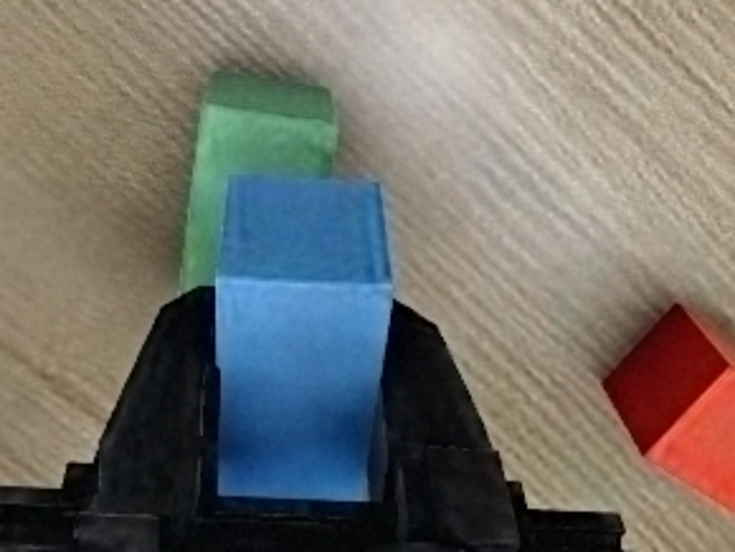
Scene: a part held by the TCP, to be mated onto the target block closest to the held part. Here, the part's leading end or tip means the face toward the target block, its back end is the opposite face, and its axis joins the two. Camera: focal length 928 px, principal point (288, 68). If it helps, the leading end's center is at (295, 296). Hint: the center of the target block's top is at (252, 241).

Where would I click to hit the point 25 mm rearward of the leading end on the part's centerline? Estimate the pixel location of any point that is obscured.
(294, 395)

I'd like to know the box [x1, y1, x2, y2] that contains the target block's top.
[168, 103, 341, 369]

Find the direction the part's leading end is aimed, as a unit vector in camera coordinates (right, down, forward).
[0.01, -0.48, 0.88]

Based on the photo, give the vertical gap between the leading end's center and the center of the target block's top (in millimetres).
16.4 mm

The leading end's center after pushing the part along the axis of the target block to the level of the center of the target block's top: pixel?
(294, 259)

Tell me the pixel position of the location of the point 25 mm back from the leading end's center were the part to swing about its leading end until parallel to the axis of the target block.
(296, 366)

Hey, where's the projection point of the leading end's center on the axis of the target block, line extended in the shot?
(249, 276)

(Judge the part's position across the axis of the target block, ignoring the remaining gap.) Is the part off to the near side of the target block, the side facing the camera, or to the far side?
far

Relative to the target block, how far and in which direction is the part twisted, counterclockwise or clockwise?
It's twisted 5° counterclockwise.

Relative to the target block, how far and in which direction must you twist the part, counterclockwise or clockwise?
Twist it 5° clockwise.

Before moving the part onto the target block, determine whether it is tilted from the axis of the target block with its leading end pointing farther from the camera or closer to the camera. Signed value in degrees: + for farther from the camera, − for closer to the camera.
-15

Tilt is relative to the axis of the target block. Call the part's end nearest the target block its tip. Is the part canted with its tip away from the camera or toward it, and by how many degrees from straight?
Tip toward the camera, 15°

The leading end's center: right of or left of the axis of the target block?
Right
